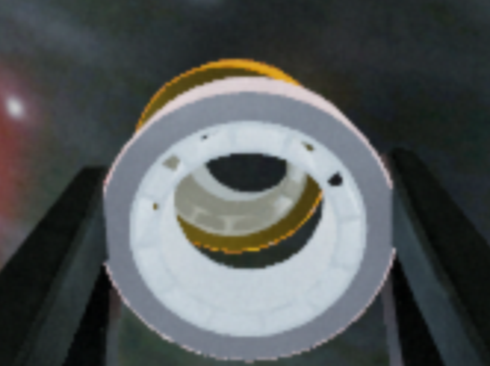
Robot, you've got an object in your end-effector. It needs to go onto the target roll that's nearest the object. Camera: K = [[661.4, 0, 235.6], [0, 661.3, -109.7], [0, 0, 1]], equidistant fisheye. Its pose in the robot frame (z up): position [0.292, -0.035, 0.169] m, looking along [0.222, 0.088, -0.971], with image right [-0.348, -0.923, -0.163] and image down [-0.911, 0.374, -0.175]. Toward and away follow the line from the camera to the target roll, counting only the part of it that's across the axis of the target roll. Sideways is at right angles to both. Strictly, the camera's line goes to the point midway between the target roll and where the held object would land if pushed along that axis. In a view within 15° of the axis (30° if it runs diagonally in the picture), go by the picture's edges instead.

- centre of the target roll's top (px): (228, 161)
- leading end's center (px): (248, 202)
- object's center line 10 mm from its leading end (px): (248, 220)
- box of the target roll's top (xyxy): [132, 64, 327, 252]
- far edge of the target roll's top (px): (178, 236)
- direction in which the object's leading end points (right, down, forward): [0.03, 0.18, 0.98]
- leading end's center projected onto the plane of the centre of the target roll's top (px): (268, 164)
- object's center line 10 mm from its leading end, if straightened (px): (239, 220)
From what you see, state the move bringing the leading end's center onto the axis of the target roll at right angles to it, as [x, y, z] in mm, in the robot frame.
[3.3, 8.0, 0.0]
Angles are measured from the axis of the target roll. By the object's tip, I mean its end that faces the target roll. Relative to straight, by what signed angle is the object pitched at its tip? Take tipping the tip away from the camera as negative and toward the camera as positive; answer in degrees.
-4°
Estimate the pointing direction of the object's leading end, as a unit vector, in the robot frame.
[0.04, 0.13, -0.99]
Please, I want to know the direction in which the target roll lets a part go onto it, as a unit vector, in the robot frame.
[0.00, 0.00, -1.00]
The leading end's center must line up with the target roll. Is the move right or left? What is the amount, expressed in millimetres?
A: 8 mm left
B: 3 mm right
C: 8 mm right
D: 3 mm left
A
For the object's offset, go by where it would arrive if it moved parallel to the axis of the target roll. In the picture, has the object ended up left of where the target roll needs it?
No
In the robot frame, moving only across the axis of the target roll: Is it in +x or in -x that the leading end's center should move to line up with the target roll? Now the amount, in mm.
+x, 3 mm
